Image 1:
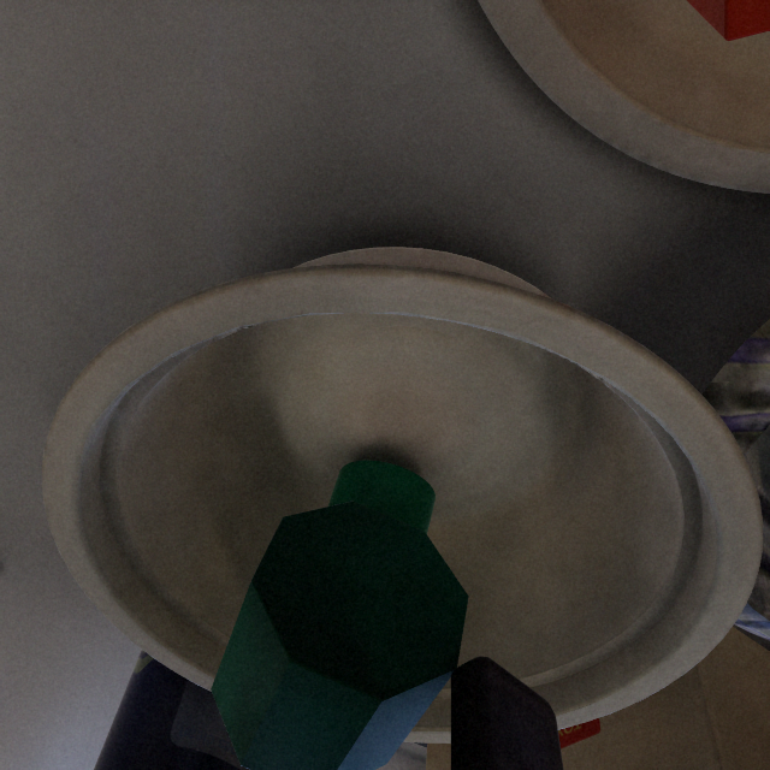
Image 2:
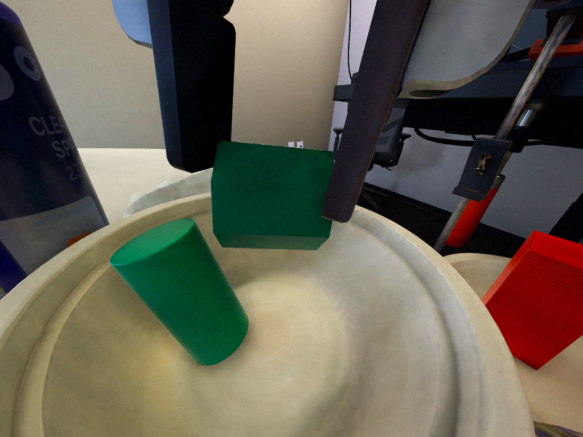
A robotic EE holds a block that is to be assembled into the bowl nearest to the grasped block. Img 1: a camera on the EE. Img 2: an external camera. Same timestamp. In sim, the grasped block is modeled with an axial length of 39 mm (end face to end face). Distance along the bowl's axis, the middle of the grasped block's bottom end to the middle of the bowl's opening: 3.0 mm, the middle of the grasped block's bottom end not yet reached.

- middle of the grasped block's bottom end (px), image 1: (360, 571)
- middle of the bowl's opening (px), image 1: (386, 574)
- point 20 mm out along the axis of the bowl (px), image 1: (376, 655)
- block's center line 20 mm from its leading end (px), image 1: (335, 647)
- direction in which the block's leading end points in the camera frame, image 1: [0.22, -0.53, 0.82]
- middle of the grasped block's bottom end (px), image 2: (271, 239)
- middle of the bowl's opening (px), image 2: (265, 254)
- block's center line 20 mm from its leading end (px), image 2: (273, 195)
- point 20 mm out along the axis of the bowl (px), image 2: (264, 211)
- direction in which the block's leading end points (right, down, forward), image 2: [-0.09, 0.93, 0.34]
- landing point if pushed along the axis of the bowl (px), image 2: (270, 245)
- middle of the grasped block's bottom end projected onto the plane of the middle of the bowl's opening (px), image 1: (362, 560)
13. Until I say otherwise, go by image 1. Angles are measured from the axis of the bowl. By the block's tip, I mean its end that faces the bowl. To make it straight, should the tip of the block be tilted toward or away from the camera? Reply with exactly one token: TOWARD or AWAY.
TOWARD
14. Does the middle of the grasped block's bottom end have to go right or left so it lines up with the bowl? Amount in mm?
5.7 mm right
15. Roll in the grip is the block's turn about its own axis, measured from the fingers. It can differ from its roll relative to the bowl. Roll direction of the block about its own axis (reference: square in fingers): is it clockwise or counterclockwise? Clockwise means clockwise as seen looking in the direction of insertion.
counterclockwise
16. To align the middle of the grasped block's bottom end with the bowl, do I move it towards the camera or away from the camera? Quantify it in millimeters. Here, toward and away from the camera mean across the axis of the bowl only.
3.8 mm away
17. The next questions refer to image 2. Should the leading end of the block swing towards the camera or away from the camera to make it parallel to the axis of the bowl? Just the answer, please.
away
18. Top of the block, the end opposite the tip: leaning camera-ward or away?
Away
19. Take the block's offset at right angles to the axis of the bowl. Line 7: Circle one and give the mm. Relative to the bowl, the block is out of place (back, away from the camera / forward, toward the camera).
Back, away from the camera, 6.4 mm
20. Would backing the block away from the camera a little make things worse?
Yes
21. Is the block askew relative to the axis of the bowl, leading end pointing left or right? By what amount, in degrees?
3° left
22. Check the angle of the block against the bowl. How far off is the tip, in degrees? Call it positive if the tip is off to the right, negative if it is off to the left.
-3°
